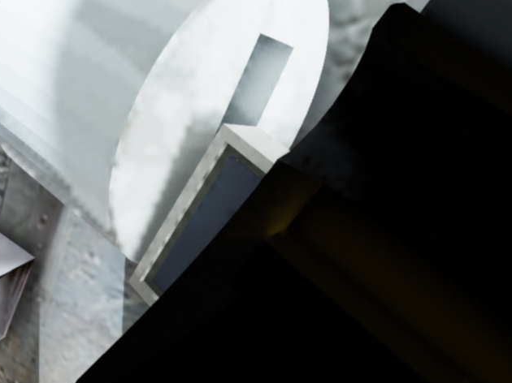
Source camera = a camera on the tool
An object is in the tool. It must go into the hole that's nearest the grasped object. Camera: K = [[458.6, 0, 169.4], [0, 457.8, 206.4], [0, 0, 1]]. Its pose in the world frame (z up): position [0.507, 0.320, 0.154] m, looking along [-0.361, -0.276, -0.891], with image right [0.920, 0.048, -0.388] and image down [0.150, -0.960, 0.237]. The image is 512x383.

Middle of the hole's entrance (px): (234, 135)
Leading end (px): (190, 206)
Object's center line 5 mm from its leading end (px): (207, 222)
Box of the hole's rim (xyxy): [177, 32, 294, 219]
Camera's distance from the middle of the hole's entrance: 10.5 cm
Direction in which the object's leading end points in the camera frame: [-0.65, -0.63, 0.42]
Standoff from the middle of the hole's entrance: 4.6 mm
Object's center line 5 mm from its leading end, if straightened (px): (209, 219)
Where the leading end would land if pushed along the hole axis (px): (175, 195)
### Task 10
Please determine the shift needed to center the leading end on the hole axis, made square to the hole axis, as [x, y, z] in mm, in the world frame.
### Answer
[8.4, 12.4, -13.2]
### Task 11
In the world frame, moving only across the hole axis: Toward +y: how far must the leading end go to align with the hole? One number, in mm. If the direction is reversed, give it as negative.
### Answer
12.4
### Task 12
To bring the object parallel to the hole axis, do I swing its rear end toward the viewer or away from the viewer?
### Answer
Toward
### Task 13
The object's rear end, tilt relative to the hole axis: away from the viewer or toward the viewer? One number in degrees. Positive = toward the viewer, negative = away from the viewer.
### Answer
-2
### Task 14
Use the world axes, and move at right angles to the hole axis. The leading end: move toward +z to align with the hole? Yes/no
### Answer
No
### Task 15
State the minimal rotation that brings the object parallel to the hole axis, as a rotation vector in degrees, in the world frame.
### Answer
[-2, 1, 7]
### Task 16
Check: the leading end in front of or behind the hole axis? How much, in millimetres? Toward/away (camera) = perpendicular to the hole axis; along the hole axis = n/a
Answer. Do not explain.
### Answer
8.5 mm in front
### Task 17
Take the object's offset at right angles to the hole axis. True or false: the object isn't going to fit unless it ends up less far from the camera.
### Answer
False
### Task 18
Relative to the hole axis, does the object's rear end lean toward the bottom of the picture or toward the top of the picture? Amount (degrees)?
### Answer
7° down
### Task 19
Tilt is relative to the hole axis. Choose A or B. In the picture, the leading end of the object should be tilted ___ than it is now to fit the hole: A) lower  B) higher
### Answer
A
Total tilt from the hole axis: 8°
